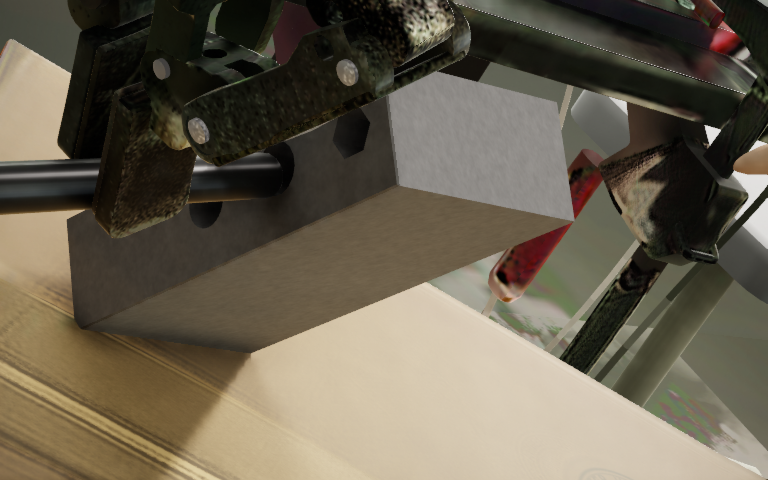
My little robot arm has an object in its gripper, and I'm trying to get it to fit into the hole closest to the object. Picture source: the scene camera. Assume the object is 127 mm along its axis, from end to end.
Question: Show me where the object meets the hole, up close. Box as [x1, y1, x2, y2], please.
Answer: [140, 80, 340, 280]
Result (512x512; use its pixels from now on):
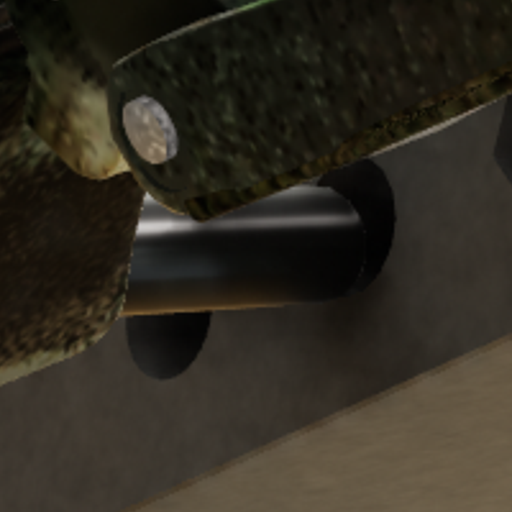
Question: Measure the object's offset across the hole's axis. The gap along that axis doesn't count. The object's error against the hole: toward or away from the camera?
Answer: Away
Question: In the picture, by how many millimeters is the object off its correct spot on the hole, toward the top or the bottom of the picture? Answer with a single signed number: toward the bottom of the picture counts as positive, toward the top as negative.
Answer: +2.0 mm
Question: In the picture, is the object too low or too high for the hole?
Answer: It's too low in the picture.
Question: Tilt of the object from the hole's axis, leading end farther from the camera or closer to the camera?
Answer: farther
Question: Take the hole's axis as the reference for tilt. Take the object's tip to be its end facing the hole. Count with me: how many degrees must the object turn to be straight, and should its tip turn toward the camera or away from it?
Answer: 15 degrees, toward the camera.
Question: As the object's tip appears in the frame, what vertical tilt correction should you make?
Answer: Tip tilted down
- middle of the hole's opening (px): [348, 226]
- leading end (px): [328, 244]
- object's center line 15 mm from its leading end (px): [229, 248]
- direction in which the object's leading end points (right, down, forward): [0.55, -0.05, 0.83]
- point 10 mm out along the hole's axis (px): [265, 209]
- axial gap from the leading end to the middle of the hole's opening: 0.0011 m
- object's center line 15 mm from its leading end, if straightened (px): [203, 219]
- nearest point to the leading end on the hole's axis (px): [339, 224]
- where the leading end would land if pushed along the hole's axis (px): [338, 245]
